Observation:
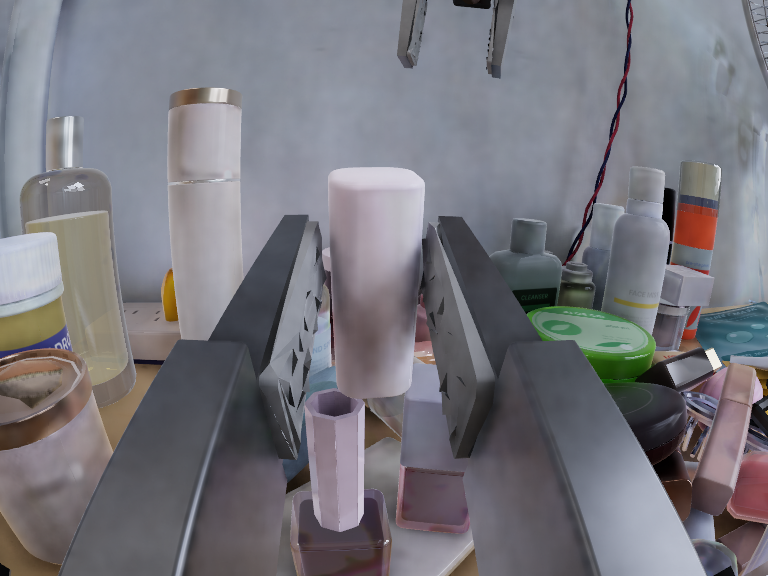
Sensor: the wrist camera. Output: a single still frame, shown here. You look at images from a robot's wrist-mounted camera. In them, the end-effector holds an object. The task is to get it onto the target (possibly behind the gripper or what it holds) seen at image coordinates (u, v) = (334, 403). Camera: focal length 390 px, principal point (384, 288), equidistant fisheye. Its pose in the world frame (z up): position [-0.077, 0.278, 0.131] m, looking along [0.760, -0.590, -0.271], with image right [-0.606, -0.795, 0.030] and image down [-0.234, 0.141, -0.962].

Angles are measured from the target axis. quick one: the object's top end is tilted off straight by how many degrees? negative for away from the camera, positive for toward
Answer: +11.3°
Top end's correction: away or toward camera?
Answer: away
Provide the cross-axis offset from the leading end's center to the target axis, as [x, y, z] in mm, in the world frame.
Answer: [6.6, 6.1, 0.0]
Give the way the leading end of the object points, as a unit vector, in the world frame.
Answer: [0.15, -0.13, -0.98]
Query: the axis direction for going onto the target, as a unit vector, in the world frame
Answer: [0.00, 0.00, -1.00]
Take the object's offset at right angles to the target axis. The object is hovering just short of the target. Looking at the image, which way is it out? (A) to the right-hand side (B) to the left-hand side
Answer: A
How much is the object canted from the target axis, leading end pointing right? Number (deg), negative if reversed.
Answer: 1.3
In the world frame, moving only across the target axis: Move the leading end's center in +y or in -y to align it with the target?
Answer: +y
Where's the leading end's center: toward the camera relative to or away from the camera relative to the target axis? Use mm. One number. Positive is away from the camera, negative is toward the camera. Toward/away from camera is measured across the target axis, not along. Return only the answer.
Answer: -2.2
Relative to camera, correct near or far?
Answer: Far
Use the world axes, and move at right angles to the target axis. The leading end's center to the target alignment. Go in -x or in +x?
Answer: +x
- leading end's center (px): (372, 374)
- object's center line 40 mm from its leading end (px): (374, 193)
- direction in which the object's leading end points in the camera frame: [-0.02, 0.89, 0.45]
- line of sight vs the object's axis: 50.3°
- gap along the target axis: 9.1 mm
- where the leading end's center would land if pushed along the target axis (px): (371, 408)
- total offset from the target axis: 9.0 mm
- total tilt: 11.3°
